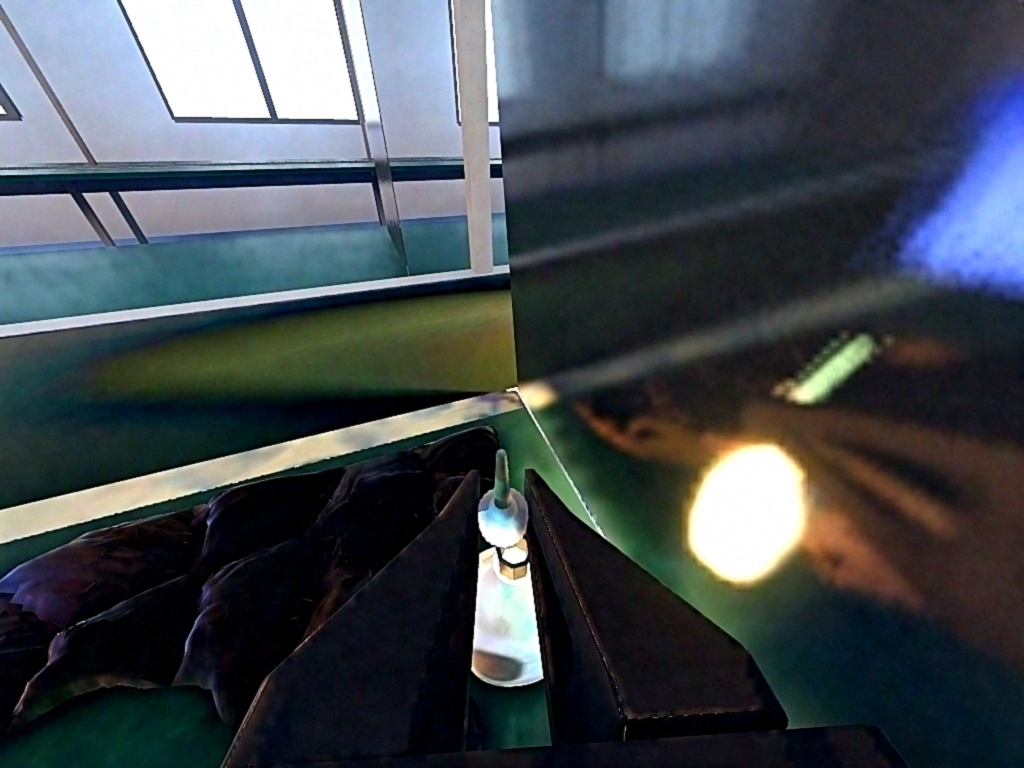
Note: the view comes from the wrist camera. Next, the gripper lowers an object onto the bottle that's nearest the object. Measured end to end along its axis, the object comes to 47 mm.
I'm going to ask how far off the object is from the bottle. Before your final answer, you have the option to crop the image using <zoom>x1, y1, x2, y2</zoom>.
<zoom>360, 360, 610, 610</zoom>
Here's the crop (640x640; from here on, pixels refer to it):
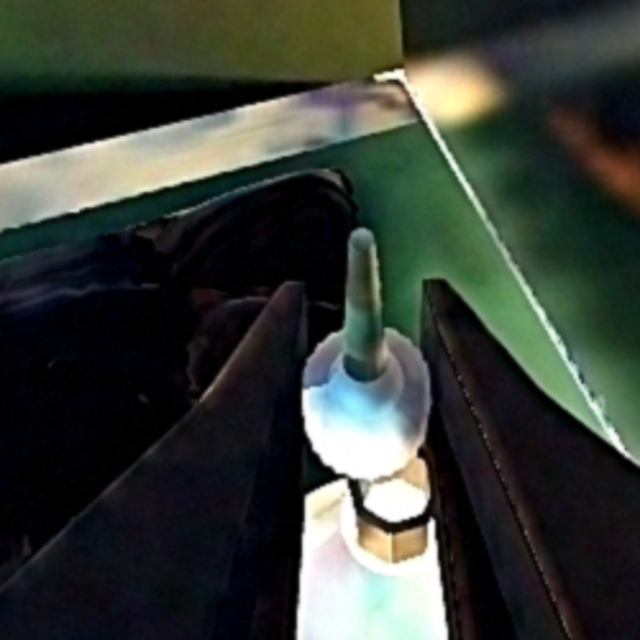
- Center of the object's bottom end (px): (366, 413)
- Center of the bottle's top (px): (395, 484)
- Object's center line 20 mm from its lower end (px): (364, 354)
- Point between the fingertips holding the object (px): (363, 316)
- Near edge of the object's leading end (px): (366, 481)
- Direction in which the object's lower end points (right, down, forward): [-0.01, 0.64, 0.77]
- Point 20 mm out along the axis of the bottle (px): (397, 391)
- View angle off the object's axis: 18°
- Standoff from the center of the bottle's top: 4 mm
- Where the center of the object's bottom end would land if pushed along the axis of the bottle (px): (367, 430)
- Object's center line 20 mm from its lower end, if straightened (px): (364, 315)

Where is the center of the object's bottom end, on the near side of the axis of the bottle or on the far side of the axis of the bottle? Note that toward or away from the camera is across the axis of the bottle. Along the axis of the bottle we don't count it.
Far side

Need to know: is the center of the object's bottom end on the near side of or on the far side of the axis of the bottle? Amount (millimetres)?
7 mm to the far side

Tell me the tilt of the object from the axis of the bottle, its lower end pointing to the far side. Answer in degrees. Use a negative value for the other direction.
14

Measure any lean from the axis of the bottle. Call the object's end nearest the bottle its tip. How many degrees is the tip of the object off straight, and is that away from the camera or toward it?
14°, away from the camera
